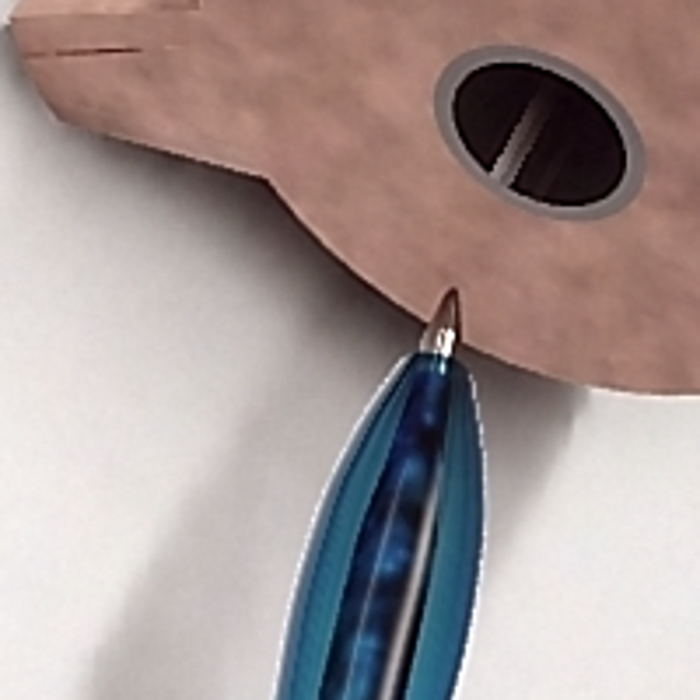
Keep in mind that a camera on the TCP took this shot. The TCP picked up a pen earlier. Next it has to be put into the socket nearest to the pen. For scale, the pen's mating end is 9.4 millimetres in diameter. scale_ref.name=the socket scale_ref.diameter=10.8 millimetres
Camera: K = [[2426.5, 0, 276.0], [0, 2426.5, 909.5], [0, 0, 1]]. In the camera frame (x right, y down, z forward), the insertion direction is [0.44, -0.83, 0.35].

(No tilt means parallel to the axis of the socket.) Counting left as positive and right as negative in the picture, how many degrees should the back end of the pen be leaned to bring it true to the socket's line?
14°
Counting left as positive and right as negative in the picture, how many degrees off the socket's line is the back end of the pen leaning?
-14°
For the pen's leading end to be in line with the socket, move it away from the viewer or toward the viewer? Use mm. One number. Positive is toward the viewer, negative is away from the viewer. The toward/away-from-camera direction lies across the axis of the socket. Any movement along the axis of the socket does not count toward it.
0
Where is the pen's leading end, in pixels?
(453, 289)
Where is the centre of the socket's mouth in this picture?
(538, 136)
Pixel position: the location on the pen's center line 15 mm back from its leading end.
(401, 521)
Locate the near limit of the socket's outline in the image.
(570, 80)
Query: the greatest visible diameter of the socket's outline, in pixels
189 px
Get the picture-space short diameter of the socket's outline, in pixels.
124 px
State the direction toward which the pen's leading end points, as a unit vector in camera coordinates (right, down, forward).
[0.21, -0.92, 0.33]
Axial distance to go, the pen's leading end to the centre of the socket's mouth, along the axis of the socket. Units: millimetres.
12 mm
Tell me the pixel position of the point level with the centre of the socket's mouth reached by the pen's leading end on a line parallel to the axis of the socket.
(537, 140)
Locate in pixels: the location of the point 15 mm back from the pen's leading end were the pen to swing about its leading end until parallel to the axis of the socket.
(338, 495)
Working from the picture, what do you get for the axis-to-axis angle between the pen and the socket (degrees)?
14°
